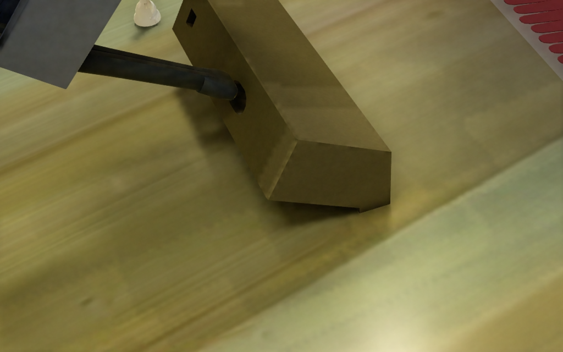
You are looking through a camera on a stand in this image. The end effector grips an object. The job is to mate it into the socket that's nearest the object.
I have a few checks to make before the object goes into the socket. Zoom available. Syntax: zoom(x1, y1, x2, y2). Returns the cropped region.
zoom(80, 10, 290, 220)
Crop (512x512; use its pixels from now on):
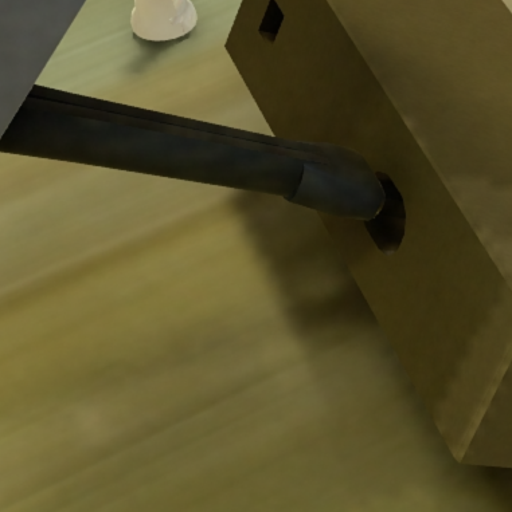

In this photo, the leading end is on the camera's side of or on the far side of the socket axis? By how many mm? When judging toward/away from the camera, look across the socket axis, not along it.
0.6 mm to the camera's side

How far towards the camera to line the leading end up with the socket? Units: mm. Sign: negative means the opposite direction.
-0.6

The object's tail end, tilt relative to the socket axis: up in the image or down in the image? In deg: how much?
1° up

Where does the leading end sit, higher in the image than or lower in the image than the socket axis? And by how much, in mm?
3.3 mm higher

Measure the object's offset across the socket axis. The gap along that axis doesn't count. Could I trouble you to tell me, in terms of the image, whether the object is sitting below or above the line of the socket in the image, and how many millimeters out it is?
Above, 3.3 mm
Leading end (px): (371, 186)
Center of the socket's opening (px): (383, 211)
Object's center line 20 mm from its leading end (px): (242, 163)
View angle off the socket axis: 61°
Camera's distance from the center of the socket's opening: 31.5 cm
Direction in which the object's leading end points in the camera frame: [0.84, 0.10, 0.54]
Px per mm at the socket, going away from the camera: 3.4

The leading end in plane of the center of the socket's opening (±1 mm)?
No
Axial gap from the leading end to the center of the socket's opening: 2.9 mm
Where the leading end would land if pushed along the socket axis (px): (389, 189)
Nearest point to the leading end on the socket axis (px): (365, 209)
